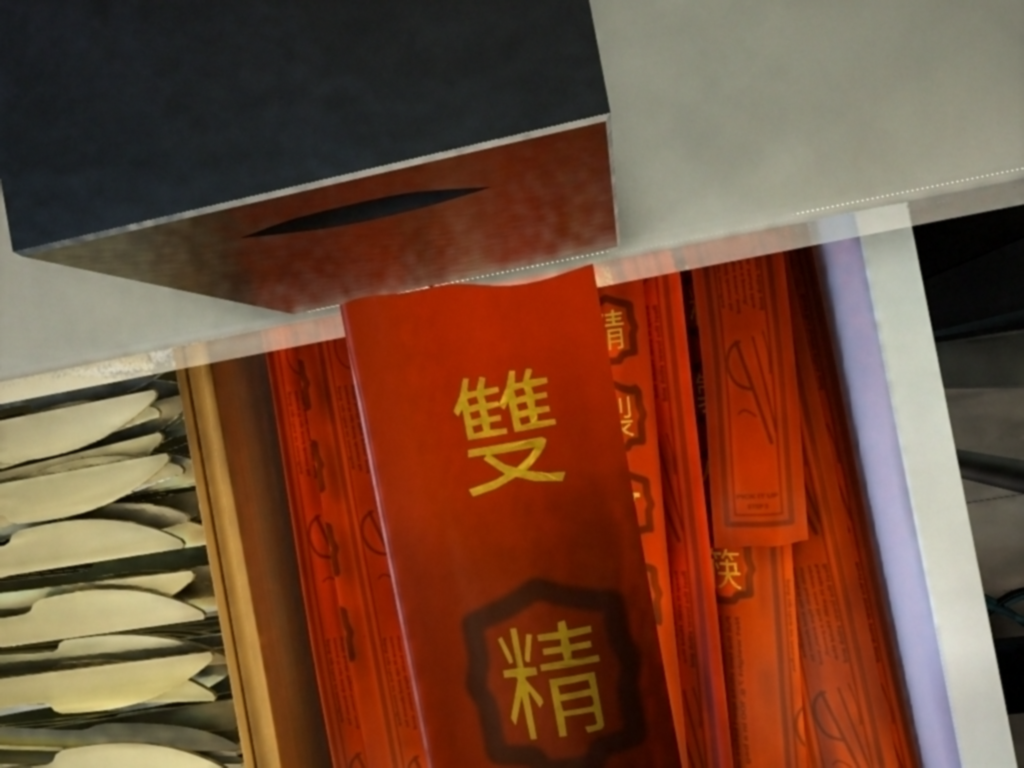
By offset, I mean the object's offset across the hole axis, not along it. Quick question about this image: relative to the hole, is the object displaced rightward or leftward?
It's displaced rightward.
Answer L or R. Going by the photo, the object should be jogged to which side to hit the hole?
L
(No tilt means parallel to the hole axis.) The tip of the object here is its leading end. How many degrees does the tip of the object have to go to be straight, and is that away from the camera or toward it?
4°, away from the camera
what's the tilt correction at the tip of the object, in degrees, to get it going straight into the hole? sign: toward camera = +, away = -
-4°
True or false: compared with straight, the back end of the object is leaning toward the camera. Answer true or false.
false
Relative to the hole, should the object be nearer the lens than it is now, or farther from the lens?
Farther
